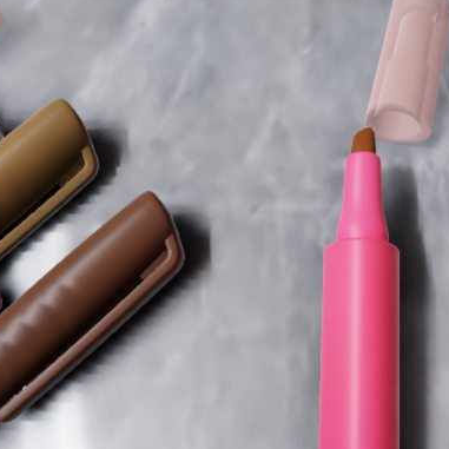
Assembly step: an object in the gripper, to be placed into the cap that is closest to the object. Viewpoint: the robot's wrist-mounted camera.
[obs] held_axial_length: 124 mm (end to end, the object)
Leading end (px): [365, 126]
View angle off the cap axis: 57°
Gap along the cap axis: 7.6 mm
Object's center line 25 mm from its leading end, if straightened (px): [341, 235]
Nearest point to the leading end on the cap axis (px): [390, 154]
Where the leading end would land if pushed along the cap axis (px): [372, 95]
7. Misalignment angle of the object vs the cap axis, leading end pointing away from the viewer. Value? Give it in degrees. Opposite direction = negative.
-4
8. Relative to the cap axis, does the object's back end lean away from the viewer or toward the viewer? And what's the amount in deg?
4° away
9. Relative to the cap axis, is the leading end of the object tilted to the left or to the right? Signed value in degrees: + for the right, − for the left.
-11
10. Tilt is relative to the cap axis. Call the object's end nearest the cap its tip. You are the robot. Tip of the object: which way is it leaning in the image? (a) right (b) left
b
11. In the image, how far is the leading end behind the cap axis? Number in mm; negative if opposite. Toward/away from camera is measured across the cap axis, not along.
-9.0
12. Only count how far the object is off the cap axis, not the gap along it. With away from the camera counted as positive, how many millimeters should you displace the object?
9.0 mm
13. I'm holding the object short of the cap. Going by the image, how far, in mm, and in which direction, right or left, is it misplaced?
6.5 mm, left
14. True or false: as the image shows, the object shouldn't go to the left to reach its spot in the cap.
True
